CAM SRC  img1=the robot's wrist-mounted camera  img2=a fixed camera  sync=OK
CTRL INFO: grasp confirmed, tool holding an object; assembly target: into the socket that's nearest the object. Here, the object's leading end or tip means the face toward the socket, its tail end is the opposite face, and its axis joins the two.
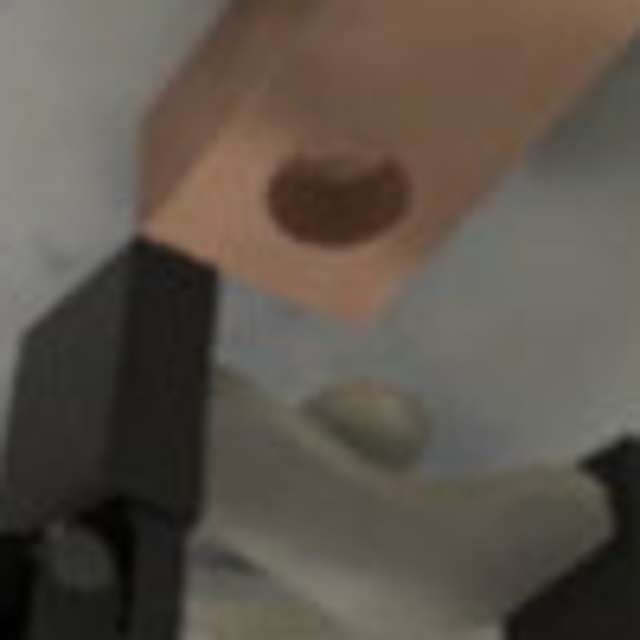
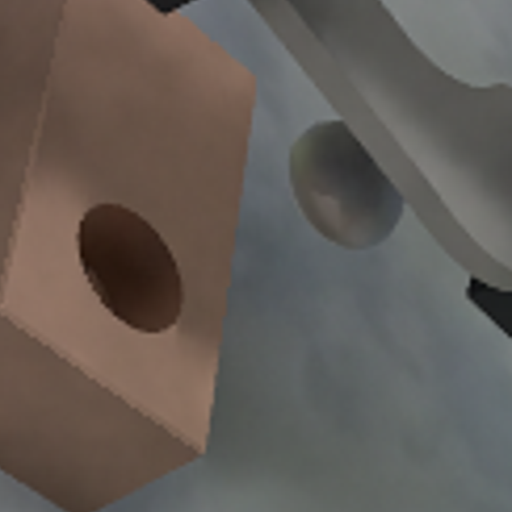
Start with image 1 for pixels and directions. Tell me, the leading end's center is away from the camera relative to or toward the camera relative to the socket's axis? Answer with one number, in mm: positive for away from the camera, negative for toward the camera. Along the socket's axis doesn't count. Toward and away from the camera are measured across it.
+3.8
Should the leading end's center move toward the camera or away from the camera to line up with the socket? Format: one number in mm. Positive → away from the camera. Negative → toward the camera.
-3.8
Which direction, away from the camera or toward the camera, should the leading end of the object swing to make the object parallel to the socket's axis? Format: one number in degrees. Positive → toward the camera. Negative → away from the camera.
0
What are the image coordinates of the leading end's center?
[355, 405]
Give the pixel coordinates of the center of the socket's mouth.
[338, 196]
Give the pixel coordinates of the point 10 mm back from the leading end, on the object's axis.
[365, 496]
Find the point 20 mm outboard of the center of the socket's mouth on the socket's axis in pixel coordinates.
[353, 353]
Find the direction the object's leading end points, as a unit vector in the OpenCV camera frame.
[-0.07, -0.58, 0.81]
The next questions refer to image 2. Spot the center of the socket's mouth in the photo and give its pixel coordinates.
[131, 267]
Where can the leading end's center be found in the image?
[315, 202]
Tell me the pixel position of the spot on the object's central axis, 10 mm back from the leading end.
[398, 155]
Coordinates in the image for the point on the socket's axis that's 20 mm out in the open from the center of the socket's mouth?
[281, 178]
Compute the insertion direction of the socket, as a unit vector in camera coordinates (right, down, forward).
[-0.77, 0.42, 0.49]
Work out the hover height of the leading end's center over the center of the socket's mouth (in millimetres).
22.8
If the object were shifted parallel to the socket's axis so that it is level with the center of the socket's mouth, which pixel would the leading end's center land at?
[142, 302]
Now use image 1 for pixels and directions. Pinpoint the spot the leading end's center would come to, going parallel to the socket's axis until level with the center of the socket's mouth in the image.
[338, 224]
